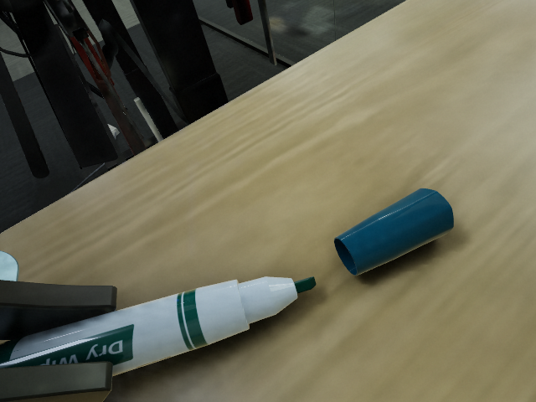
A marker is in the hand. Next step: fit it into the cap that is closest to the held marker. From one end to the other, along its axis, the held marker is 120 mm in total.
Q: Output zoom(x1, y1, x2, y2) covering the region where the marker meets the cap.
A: zoom(230, 210, 380, 360)
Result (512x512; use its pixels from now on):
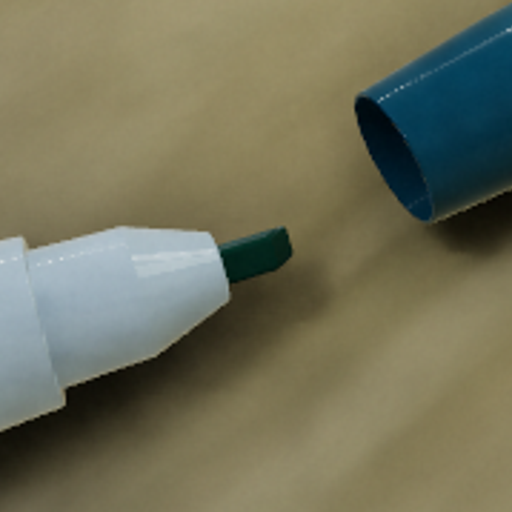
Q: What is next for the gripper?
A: Tilt the marker's back end 10.2° toward the bottom of the picture, pivoting on its leading end. Shift the marker 0.26 cm toward the top of the picture and 0.24 cm nearer to the camera. Then push it straight in.
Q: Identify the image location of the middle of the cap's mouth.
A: [392, 158]
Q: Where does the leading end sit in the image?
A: [292, 241]
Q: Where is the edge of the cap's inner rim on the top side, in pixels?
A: [358, 97]
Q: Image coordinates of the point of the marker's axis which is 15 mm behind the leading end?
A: [142, 287]
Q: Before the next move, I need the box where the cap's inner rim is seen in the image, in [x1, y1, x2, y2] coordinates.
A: [356, 96, 431, 220]
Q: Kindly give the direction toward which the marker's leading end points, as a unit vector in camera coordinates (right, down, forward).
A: [0.96, -0.26, 0.10]
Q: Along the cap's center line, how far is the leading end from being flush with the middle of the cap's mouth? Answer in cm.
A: 1.19 cm
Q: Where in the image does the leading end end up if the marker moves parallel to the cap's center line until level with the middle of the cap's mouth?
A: [400, 185]
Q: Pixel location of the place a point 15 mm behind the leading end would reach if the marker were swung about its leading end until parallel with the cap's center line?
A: [152, 315]
